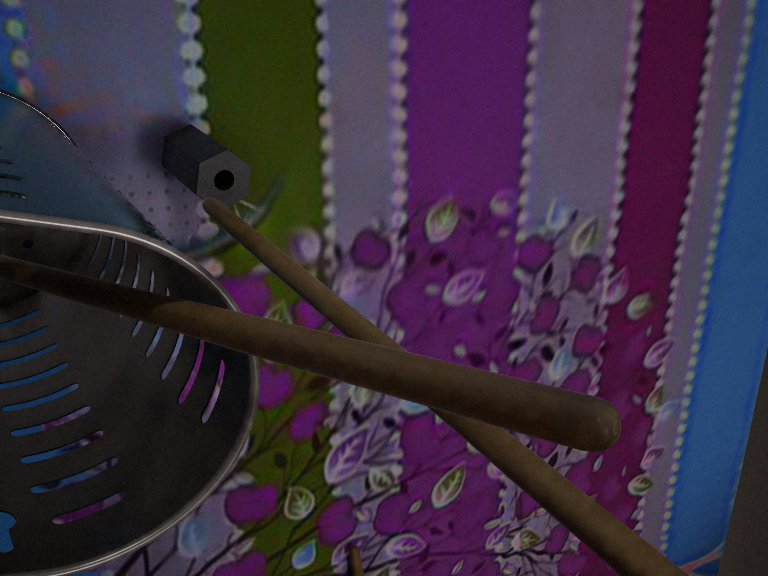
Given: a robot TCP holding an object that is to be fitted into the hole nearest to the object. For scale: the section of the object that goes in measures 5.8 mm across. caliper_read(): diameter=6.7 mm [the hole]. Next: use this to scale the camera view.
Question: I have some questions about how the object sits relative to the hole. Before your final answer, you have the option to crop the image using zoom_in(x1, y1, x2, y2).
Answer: zoom_in(140, 140, 270, 270)
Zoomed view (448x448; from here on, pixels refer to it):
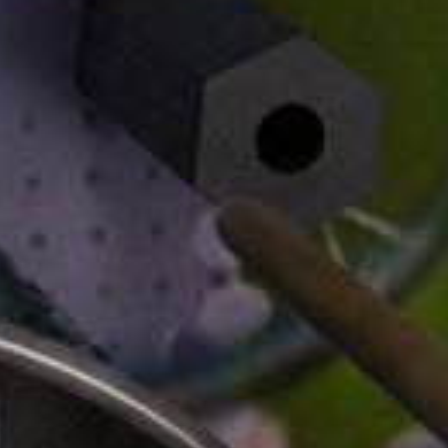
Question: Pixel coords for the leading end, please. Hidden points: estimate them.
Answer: (230,215)
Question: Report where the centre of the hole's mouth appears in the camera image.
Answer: (290,139)
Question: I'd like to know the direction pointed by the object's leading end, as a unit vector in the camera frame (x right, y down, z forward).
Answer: [-0.58, -0.43, 0.70]
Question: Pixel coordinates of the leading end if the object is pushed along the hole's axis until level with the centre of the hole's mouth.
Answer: (176,169)
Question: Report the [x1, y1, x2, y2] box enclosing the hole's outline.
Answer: [255, 103, 325, 174]
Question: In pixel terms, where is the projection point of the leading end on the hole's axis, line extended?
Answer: (349,183)
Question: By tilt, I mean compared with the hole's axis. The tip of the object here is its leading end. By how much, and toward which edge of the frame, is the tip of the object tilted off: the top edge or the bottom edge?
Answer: 6° toward the top edge
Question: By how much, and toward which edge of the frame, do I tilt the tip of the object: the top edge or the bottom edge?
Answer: 6° toward the bottom edge
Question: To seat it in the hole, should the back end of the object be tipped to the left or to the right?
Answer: left
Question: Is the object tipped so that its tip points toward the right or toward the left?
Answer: Its tip points toward the left.
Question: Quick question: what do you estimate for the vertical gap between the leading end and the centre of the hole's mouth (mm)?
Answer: 15.0 mm
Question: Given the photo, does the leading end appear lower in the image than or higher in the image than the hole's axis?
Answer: Lower
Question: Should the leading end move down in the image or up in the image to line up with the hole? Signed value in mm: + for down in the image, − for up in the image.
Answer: -1.2
